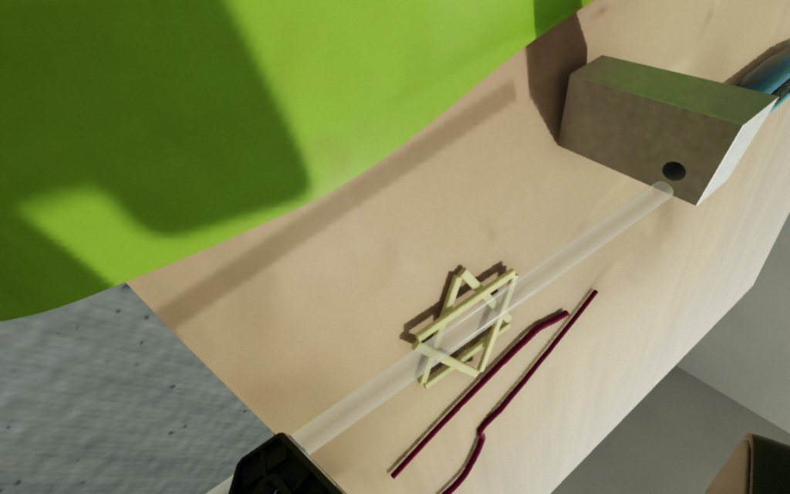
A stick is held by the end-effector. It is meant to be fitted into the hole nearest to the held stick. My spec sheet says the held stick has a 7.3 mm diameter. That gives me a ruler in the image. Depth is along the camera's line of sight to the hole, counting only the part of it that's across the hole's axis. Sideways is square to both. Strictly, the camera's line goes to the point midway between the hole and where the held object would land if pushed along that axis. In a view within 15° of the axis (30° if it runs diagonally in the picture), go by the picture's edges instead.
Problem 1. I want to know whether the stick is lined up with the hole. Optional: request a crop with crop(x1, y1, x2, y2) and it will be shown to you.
crop(600, 130, 750, 280)
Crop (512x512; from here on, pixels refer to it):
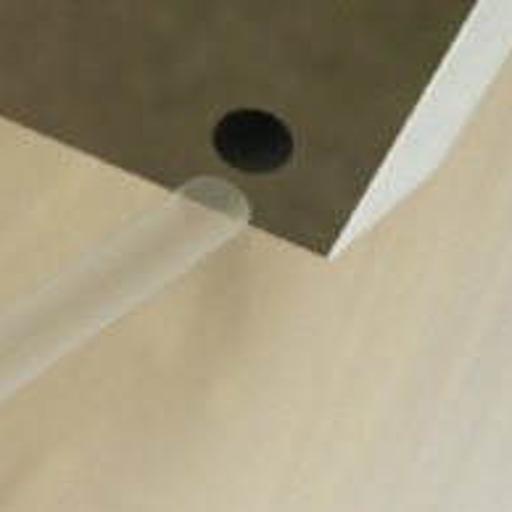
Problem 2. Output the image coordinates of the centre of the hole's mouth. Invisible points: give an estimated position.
(251, 141)
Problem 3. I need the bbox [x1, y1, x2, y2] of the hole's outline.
[212, 109, 293, 173]
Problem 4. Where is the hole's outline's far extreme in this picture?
(225, 163)
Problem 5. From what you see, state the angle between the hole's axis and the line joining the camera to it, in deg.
39
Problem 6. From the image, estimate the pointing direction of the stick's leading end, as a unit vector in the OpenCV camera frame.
[0.83, -0.51, 0.21]
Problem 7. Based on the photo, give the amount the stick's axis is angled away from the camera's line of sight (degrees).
43
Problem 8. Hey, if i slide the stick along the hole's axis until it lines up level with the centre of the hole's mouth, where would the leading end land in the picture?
(273, 158)
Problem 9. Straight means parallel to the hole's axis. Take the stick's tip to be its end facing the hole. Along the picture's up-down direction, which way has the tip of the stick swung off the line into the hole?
Downward
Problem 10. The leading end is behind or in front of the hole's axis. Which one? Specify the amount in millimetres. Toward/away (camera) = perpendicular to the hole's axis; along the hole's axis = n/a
0.1 mm in front
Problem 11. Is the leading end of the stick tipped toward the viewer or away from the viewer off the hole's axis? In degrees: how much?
3° toward
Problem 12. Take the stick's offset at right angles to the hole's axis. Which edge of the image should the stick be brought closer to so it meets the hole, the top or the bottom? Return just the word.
top
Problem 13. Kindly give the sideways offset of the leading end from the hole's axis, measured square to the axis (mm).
2.8
